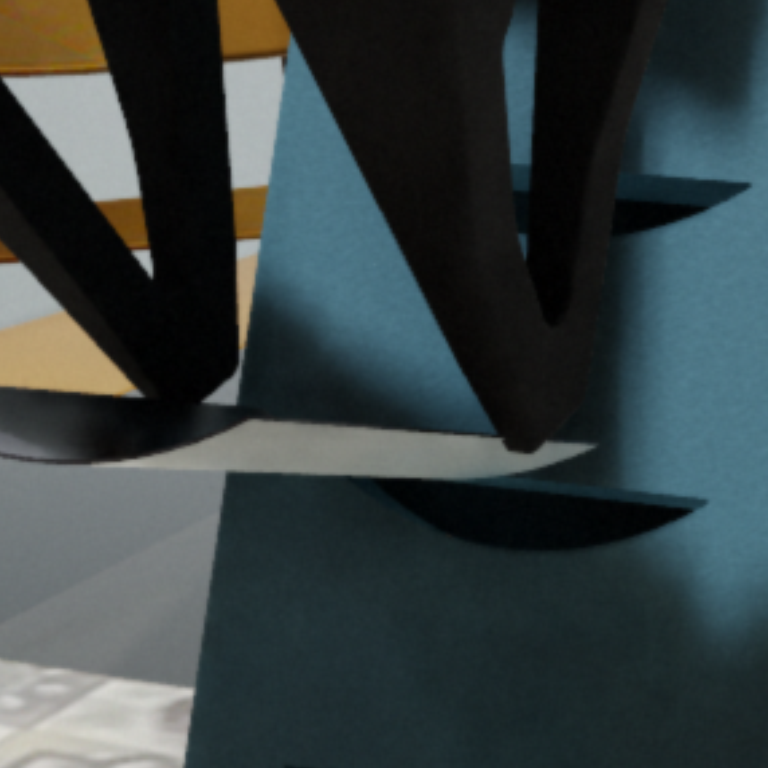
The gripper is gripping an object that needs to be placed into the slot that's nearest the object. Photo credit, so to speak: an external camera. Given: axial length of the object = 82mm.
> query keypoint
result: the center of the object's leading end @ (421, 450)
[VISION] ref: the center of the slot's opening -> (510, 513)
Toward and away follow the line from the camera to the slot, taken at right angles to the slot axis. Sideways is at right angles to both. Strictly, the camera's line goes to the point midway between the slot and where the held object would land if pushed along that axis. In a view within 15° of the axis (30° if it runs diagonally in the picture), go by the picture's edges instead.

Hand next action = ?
Tilt the object's back end 10° up in the image and 7° towards the camera, pivoting on its leading end. Move the object 3.0 mm down in the image and 12.8 mm towards the camera. Then slide it straight in.
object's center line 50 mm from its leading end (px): (209, 438)
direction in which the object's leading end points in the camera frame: [0.39, -0.02, 0.92]
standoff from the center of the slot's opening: 5.6 mm
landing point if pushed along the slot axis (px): (435, 456)
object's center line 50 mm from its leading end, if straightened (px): (280, 387)
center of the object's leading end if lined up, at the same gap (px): (497, 508)
